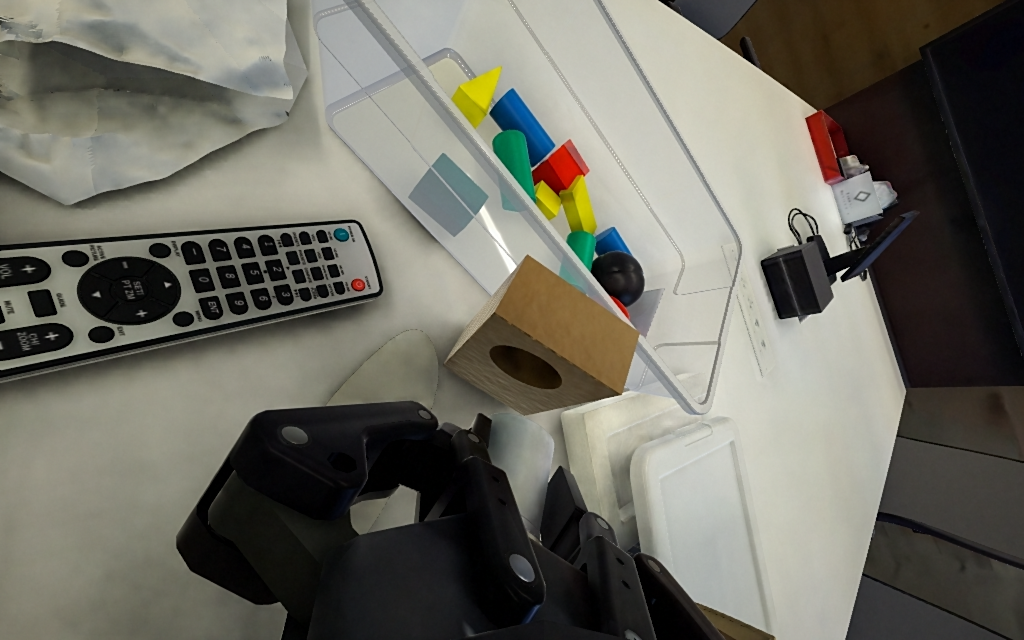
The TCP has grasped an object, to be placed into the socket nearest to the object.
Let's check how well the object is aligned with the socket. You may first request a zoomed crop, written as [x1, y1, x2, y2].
[450, 300, 670, 520]
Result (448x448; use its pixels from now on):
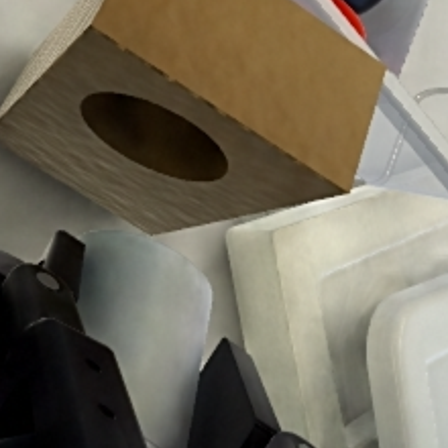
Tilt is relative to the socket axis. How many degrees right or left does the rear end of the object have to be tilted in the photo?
3° left.
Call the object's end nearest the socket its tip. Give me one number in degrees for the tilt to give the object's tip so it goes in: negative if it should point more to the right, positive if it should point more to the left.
-3°
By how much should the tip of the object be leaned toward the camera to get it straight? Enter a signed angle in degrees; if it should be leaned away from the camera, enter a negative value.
14°
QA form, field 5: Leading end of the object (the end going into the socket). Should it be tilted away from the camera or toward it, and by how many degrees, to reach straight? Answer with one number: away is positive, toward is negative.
-14°
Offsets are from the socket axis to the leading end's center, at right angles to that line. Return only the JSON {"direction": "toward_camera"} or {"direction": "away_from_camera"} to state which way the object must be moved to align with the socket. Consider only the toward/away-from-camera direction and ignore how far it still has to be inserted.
{"direction": "toward_camera"}
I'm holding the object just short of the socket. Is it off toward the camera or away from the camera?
It's off away from the camera.
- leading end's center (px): x=140, y=273
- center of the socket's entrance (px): x=152, y=139
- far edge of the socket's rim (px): x=142, y=165
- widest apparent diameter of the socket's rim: 161 px
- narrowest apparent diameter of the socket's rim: 62 px
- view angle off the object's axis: 63°
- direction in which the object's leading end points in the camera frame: [0.33, -0.65, 0.69]
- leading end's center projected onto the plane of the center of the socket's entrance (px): x=188, y=162
